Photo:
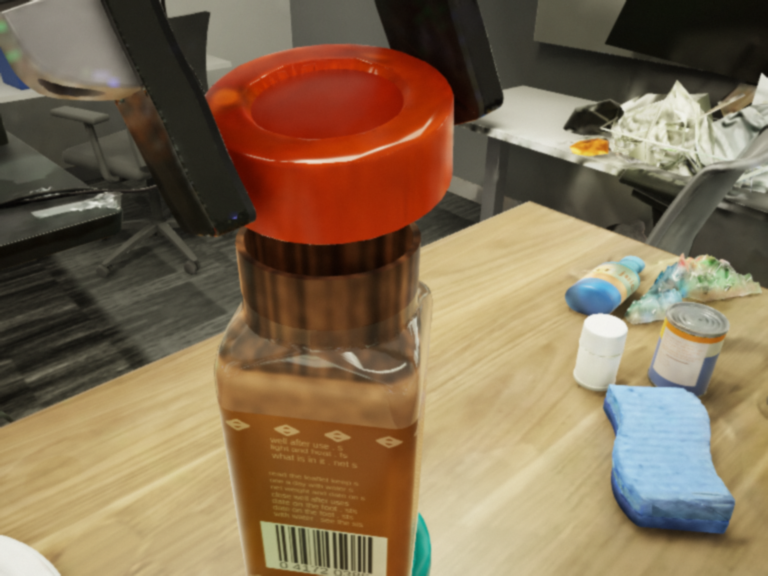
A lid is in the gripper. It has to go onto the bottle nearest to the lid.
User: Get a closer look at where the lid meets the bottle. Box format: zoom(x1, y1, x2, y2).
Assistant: zoom(110, 50, 470, 410)
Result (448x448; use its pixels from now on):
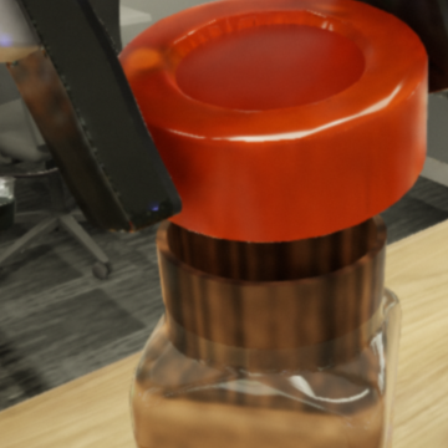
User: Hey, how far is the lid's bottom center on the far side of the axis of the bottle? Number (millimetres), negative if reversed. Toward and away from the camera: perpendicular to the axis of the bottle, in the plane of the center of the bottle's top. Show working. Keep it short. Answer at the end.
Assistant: Bottom at [278, 149], bottle at [271, 229]
Gap along the axis ≈ 14.6 mm
Pushed straight on, it lands at [281, 234]
Its miss has a component of 5.5 px nearer to the camera
Scale that way ≈ 2.77 px/mm
Offset = 5.5 / 2.77 = 2.0 mm
Answer: -2.0
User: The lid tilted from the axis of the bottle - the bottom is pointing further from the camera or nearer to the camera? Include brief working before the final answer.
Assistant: If it were straight, the lid would be seen about 69° from end-on
It's seen about 57° from end-on
Its top leans 69 - 57 = 12° nearer to the camera, so its bottom points further from the camera
Answer: Further
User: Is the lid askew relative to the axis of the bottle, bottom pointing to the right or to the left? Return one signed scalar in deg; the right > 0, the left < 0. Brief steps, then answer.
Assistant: Bottom at [278, 149]
10 mm back along its center line: [272, 89]
If it were straight, that would be at [276, 83]
The difference has a component of 4.3 px to the left
At about 6.98 px/mm, that's 4.3 / 6.98 = 0.6 mm
Its top leans asin(0.6 / 10) = 3° that way, so its bottom points to the right
Answer: 3
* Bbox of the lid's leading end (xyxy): [129, 76, 426, 243]
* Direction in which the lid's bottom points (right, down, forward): [0.03, 0.71, 0.70]
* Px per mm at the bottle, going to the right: 6.1
